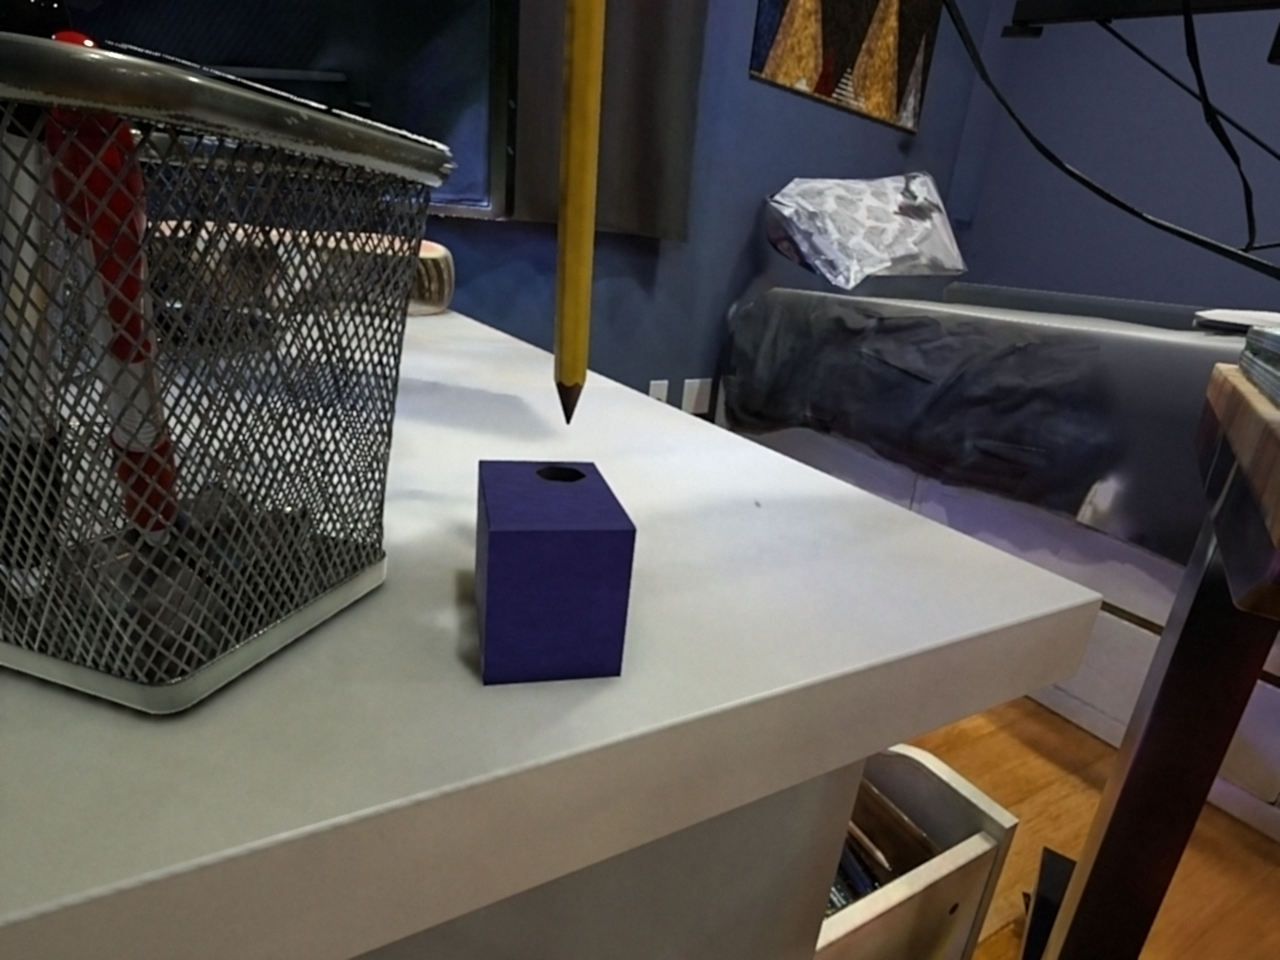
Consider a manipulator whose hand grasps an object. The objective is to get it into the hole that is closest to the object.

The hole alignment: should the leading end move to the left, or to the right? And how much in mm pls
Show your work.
Leading end at (568, 424), hole at (560, 474)
Gap along the axis ≈ 12.1 mm
Pushed straight in, it lands at (564, 469)
Its miss has a component of 3.6 px to the right
Scale that way ≈ 3.88 px/mm
Offset = 3.6 / 3.88 = 0.9 mm
=> Left, 0.9 mm
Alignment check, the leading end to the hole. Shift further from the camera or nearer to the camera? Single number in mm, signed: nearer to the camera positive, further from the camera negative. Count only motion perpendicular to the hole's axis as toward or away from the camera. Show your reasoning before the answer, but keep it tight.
Leading end at (568, 424), hole at (560, 474)
Gap along the axis ≈ 12.1 mm
Pushed straight in, it lands at (564, 469)
Its miss has a component of 4.7 px further from the camera
Scale that way ≈ 1.19 px/mm
Offset = 4.7 / 1.19 = 3.9 mm
=> 3.9
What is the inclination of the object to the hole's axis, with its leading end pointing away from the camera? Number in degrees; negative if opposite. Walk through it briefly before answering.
If it were straight, the object would be seen about 76° from end-on
It's seen about 74° from end-on
Its top leans 76 - 74 = 2° nearer to the camera, so its leading end points further from the camera
=> 2
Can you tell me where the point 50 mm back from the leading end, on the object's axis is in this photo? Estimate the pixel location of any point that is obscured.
(576, 216)
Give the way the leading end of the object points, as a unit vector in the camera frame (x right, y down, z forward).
[-0.08, 0.94, 0.34]
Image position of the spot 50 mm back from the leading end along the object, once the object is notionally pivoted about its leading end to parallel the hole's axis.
(582, 217)
